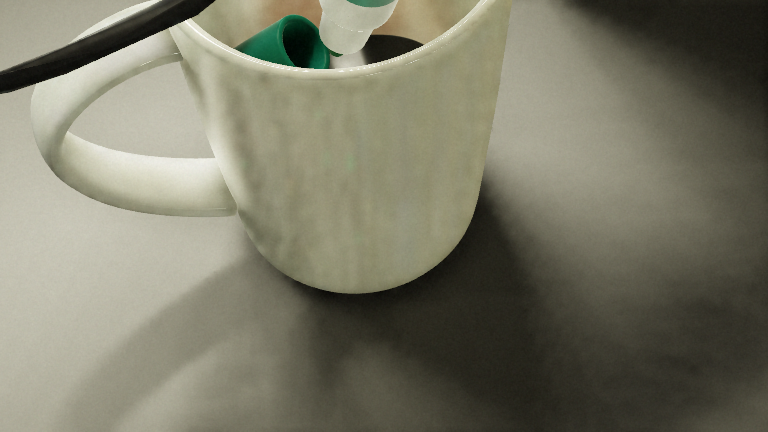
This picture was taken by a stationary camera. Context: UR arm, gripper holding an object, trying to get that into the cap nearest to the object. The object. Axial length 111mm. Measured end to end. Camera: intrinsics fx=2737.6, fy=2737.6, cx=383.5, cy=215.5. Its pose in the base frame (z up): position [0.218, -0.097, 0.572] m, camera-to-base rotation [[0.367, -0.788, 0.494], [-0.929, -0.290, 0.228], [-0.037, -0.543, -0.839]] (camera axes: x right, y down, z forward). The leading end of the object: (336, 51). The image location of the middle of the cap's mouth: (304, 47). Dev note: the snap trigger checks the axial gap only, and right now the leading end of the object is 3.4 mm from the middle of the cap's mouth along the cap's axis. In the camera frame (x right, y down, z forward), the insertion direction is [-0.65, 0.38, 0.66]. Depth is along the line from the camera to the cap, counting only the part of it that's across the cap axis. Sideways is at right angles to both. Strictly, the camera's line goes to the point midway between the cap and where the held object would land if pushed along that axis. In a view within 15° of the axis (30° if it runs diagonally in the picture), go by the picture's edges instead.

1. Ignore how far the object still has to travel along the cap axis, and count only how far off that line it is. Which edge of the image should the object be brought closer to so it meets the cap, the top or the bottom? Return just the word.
top
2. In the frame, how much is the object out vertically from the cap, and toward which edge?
4.7 mm, toward the bottom edge
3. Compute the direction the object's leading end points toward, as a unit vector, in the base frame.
[-0.05, 0.26, -0.97]
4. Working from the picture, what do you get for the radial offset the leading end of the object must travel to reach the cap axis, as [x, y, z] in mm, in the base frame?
[-1.7, 4.3, 4.3]
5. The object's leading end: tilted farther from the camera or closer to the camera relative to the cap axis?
Farther
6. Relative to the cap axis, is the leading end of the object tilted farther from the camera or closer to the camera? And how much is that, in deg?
Farther, 20 degrees
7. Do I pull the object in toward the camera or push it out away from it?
Pull it in toward the camera, 4.3 mm.
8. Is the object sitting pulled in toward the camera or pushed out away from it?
Pushed out away from the camera, 4.3 mm.
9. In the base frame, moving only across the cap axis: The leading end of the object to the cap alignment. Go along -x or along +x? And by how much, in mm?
-x, 1.7 mm
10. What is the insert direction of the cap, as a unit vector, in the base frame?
[-0.21, 0.65, -0.73]
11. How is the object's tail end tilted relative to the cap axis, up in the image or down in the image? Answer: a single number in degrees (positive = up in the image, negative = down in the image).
20
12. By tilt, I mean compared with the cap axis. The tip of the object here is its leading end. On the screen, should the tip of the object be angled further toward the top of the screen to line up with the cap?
Yes
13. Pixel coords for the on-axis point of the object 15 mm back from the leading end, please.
(349, 15)
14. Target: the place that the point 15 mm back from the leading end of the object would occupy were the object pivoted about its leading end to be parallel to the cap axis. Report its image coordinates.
(378, 23)
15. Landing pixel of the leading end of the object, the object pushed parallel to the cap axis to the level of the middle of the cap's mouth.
(326, 57)
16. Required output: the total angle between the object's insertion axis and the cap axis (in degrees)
28 degrees
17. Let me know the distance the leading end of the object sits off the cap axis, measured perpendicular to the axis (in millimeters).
6.4 mm
